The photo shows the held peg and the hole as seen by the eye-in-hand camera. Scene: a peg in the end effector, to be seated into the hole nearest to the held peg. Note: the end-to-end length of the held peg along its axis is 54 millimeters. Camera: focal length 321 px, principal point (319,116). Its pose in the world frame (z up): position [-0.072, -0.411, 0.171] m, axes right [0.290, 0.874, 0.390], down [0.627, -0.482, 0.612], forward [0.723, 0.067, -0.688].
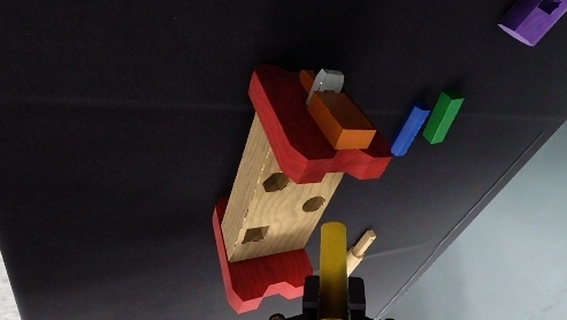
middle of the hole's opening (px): (313,204)
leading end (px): (333,226)
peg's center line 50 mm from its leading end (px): (333,316)
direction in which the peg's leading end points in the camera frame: [0.04, -0.67, 0.74]
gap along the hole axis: 20.2 mm
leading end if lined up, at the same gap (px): (325,230)
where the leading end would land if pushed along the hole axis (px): (321,201)
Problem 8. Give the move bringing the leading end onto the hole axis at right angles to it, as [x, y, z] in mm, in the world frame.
[-1.6, -5.3, 0.0]
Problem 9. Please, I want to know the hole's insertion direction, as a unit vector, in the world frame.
[0.00, 0.00, -1.00]
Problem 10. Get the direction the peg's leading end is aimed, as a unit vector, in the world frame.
[0.12, 0.41, -0.90]
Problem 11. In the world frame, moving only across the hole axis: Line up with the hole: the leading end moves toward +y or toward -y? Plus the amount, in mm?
-y, 5.3 mm
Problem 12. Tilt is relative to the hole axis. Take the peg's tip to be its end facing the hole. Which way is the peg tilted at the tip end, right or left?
Right
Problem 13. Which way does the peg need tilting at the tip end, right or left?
Left
